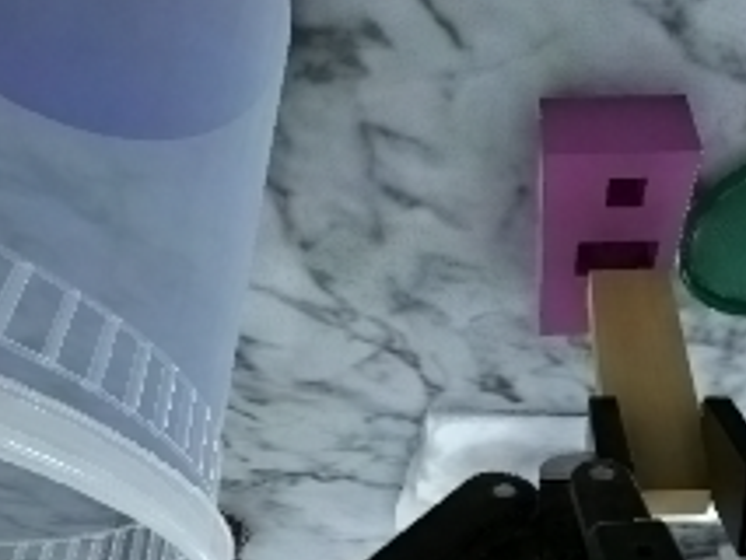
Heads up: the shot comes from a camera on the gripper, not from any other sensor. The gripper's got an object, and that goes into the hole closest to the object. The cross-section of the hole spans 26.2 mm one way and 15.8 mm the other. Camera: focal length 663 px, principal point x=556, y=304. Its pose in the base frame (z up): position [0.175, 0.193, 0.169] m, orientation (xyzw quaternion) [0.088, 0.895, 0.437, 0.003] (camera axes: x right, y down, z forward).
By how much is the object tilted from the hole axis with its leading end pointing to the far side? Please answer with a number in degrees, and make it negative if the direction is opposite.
3.4
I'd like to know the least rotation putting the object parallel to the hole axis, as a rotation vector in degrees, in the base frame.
[-3, -1, 0]
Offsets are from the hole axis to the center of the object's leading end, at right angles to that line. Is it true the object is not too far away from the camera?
No
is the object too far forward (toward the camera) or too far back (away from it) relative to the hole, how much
too far back, 4 mm
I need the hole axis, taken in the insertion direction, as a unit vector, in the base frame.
[0.00, 0.00, -1.00]
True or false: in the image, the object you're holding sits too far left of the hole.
False
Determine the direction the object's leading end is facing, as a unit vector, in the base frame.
[-0.02, 0.06, -1.00]
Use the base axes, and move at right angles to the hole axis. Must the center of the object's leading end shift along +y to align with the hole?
No
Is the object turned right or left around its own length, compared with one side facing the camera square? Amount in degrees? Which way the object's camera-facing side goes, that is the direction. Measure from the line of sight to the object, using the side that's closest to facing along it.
Right, 11.1 deg
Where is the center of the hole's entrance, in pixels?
x=616, y=258
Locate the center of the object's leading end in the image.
x=626, y=284
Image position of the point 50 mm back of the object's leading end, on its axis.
x=648, y=419
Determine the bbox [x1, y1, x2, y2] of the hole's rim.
[574, 240, 659, 275]
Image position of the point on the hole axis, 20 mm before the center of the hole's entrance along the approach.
x=624, y=306
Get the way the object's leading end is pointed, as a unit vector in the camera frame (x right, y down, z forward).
[-0.04, -0.75, 0.66]
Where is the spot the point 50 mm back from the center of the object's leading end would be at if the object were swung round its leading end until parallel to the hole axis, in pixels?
x=651, y=424
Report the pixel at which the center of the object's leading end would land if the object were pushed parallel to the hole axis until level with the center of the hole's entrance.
x=623, y=265
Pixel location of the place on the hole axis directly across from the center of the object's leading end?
x=619, y=277
